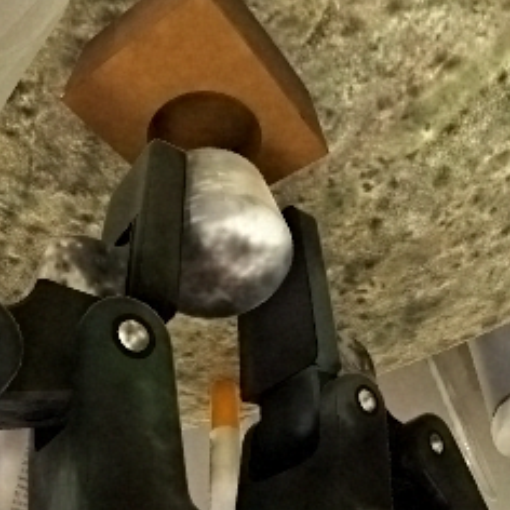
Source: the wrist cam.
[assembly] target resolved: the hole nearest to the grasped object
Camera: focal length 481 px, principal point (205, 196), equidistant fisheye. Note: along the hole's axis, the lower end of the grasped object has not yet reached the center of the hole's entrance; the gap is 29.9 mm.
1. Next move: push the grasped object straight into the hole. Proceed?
Not yet. Swing the grasped object's rear end 8° to the left and 13° further from the camera, pivoting on its leading end. Move the grasped object 0.39 cm further from the camera. Then slide it straight in.
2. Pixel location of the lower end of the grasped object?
(204, 207)
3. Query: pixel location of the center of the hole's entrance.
(204, 140)
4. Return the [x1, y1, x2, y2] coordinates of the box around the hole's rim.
[146, 90, 261, 183]
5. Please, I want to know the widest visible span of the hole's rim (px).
115 px
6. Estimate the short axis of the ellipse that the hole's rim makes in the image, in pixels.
92 px
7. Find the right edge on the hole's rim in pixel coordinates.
(261, 140)
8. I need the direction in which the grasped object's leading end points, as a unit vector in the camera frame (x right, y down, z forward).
[-0.14, -0.50, 0.85]
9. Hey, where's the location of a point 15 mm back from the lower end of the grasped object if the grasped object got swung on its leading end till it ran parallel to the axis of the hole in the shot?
(205, 259)
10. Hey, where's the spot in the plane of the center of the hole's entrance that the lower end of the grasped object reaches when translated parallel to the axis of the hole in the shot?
(204, 129)
